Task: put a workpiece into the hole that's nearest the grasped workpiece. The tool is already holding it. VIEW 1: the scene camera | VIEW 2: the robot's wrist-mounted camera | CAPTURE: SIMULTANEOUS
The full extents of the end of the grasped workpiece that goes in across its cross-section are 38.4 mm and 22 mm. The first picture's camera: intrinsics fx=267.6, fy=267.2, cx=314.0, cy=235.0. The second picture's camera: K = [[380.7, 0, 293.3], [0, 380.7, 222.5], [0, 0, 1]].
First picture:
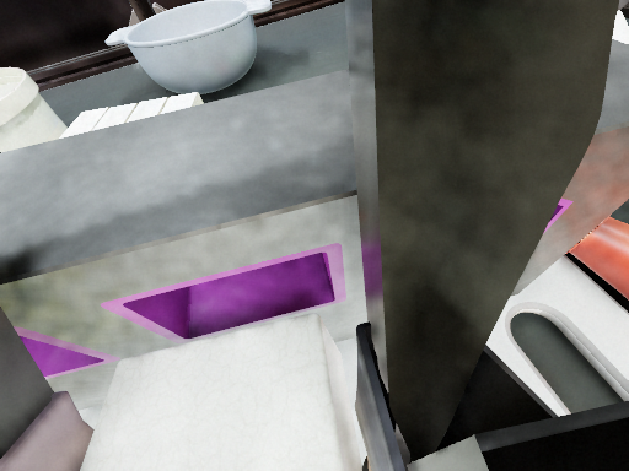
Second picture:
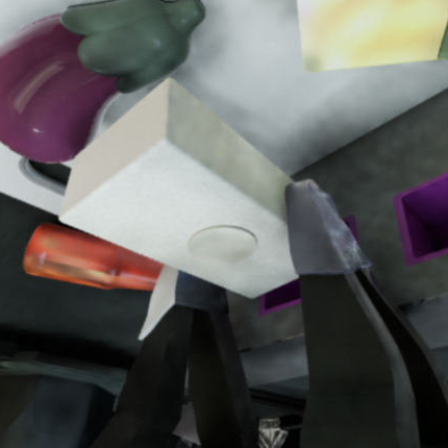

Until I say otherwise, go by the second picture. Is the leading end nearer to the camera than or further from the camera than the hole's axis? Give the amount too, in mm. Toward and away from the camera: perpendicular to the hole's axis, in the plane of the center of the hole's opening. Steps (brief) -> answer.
The second picture: leading end at [289, 254], hole at [305, 266]
The first picture: leading end at [241, 354], hole at [245, 302]
Let g be the gap along the axis, d the offset away from the second picture's camera, and s the offset downward in the second picture
s ≈ -0.3 mm
In the second picture it looks 7.3 mm out along the axis: 0.72 g + 0.69 d = 7.3
In the first picture it looks -1.5 mm across the axis (right is positive): 0.9 d + 0.44 s = -1.5
Solving: g = 11.6 mm, d = -1.5 mm
Final answer: 1.5 mm nearer
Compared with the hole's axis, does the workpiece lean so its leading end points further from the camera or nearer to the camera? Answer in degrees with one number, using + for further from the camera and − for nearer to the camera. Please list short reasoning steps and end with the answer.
Leading end at [289, 254]
50 mm back along its center line: [184, 192]
If it were straight, that would be at [178, 182]
The difference has a component of 8.4 px nearer to the camera
At about 1.41 px/mm, that's 8.4 / 1.41 = 6.0 mm
Its rear end leans asin(6.0 / 50) = 7° that way, so its leading end points further from the camera
Final answer: 7
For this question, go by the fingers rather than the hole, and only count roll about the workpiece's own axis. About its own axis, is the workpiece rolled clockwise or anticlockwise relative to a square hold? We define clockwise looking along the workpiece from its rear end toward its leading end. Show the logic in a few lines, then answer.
Across its leading end, its midline runs from [249, 274] to [333, 233]
Square in the fingers, that would run from [249, 269] to [334, 238]
So it's rolled about 6° anticlockwise
Final answer: Anticlockwise
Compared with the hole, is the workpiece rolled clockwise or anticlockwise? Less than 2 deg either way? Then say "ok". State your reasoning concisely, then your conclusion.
Across its leading end, its midline runs from [249, 274] to [333, 233]
Matched to the hole, that would run from [249, 269] to [334, 237]
So it's rolled about 6° anticlockwise
Final answer: Anticlockwise
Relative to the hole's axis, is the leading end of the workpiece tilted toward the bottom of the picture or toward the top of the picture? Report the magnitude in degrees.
1 deg up
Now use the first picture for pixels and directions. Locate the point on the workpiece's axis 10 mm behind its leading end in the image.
[238, 410]
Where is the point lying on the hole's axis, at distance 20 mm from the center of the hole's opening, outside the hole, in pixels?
[251, 399]
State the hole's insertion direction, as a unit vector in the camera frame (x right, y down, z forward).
[-0.21, -0.77, 0.60]
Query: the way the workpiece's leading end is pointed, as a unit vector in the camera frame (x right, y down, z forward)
[-0.13, -0.72, 0.68]
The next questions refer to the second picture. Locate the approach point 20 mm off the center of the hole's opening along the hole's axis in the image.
[271, 244]
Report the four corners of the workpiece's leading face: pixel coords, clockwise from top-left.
[247, 249], [327, 208], [340, 260], [251, 300]
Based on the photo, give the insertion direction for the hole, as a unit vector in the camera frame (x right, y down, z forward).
[0.63, 0.46, 0.63]
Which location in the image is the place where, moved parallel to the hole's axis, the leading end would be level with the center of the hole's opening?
[308, 267]
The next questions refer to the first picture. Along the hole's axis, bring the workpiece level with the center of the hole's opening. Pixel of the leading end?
[238, 302]
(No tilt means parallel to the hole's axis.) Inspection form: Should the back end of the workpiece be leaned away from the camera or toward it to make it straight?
The back end should be leaned 4° away from the camera.
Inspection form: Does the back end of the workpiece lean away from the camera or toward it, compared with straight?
The back end leans 4° toward the camera.
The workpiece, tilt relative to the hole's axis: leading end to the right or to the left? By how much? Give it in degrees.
6 deg right
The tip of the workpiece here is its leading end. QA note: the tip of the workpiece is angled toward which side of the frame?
Right
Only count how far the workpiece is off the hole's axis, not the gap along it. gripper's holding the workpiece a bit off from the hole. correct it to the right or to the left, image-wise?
to the right
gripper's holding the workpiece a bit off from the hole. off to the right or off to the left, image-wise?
to the left
